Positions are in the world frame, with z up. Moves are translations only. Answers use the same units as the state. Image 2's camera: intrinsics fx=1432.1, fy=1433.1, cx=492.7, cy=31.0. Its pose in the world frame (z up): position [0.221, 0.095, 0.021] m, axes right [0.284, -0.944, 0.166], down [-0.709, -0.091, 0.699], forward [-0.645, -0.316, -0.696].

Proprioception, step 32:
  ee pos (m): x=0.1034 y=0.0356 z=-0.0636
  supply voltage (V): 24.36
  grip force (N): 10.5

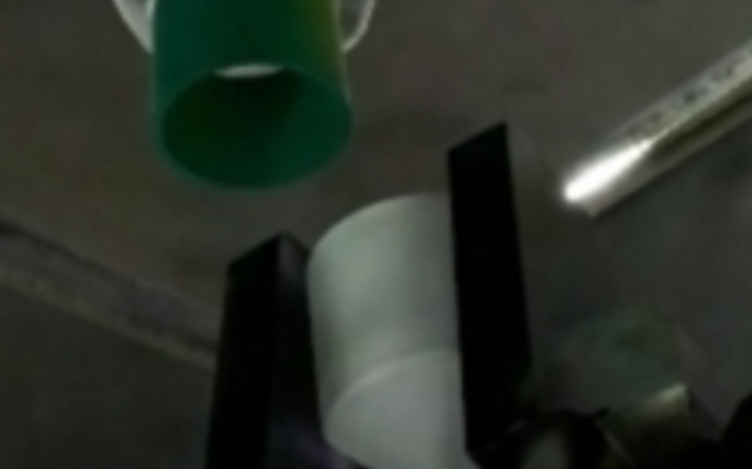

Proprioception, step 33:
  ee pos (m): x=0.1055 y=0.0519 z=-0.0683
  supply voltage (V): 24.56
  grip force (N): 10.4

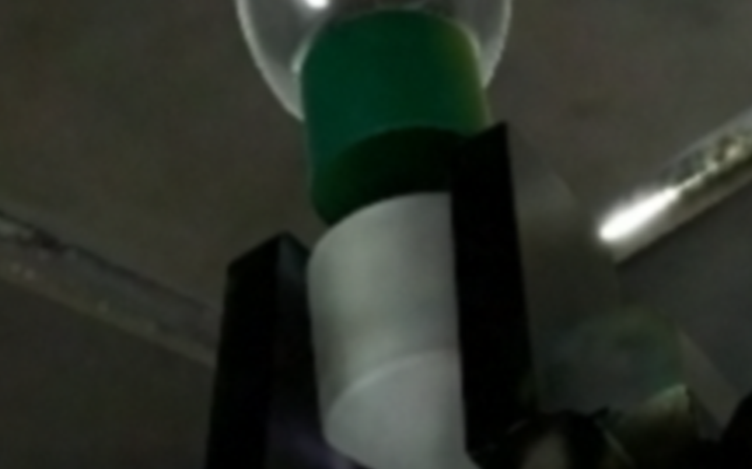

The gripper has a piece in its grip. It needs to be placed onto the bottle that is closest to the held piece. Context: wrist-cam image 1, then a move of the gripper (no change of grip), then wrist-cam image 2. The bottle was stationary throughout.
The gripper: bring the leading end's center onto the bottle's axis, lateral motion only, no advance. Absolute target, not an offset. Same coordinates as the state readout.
x=0.1094 y=0.0531 z=-0.0683
